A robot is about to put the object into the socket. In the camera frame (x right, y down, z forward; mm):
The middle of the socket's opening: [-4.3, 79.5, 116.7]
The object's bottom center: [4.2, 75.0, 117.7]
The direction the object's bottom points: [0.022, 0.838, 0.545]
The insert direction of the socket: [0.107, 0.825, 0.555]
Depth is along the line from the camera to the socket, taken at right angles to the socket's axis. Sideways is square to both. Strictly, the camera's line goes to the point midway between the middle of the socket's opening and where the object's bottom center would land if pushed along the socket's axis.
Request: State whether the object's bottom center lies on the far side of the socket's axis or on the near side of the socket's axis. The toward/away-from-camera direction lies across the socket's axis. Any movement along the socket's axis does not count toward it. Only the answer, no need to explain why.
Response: Far side
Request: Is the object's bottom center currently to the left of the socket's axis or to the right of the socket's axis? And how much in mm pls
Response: Right, 9 mm
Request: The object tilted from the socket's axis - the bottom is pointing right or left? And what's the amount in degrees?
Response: Left, 5 degrees
